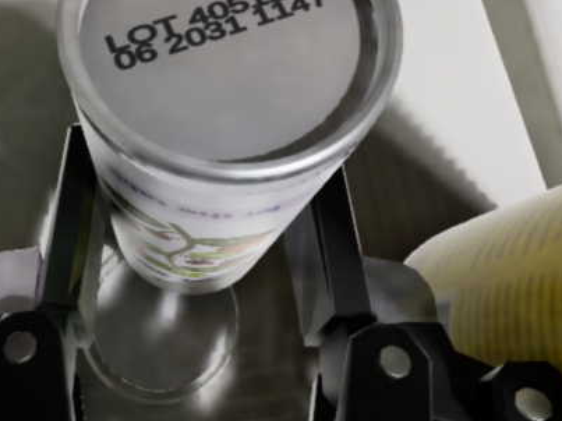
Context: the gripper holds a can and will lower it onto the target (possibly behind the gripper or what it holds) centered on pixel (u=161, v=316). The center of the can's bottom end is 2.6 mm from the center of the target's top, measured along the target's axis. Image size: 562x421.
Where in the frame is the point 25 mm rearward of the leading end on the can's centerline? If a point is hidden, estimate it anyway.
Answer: [197, 186]

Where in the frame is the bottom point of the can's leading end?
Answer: [191, 294]

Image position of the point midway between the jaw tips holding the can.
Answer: [201, 147]

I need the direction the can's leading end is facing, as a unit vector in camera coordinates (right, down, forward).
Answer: [-0.05, 0.37, 0.93]

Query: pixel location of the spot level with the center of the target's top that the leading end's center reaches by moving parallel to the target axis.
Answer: [190, 217]

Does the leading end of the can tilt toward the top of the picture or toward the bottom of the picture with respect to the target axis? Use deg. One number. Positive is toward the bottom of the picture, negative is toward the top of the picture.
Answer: 1

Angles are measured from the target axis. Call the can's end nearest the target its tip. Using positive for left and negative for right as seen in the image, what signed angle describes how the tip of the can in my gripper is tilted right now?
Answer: -6°

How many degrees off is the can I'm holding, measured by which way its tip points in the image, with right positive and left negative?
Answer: 6°

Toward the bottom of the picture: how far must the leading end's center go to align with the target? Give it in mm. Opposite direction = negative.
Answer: 25.3

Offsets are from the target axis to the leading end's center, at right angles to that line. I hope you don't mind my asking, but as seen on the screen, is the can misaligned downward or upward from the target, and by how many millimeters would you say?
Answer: Upward, 25.3 mm

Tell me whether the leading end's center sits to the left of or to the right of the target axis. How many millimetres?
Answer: 7.2 mm right

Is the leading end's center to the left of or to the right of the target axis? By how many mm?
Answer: 7.2 mm right

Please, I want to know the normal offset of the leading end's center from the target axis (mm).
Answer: 26.3
